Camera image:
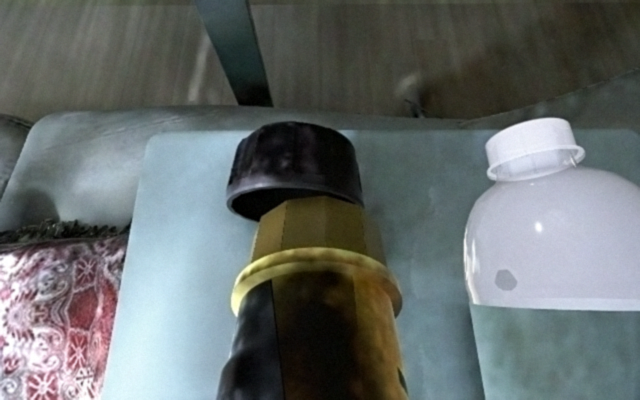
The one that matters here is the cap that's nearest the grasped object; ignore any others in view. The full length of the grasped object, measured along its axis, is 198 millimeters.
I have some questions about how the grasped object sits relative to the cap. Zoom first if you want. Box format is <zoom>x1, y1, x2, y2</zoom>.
<zoom>100, 50, 450, 400</zoom>
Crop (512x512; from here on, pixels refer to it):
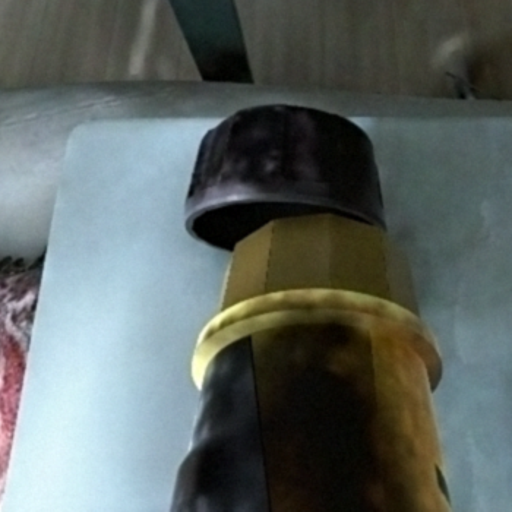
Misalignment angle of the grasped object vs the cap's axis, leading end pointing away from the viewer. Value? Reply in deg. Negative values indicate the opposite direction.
+28
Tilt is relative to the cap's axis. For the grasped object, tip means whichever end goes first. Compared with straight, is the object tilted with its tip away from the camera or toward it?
It's tilted with its tip away from the camera.
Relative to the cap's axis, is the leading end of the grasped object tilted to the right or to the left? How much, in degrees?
1° right
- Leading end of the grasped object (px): [318, 281]
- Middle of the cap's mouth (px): [286, 236]
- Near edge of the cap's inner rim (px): [283, 201]
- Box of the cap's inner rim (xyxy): [192, 202, 377, 259]
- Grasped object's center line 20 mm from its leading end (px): [317, 354]
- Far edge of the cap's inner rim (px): [288, 259]
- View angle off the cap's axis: 73°
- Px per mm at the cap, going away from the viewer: 1.2
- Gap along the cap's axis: 12 mm
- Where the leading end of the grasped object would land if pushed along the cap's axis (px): [319, 237]
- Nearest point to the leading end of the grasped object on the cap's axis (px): [284, 280]
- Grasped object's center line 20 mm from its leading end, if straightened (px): [316, 366]
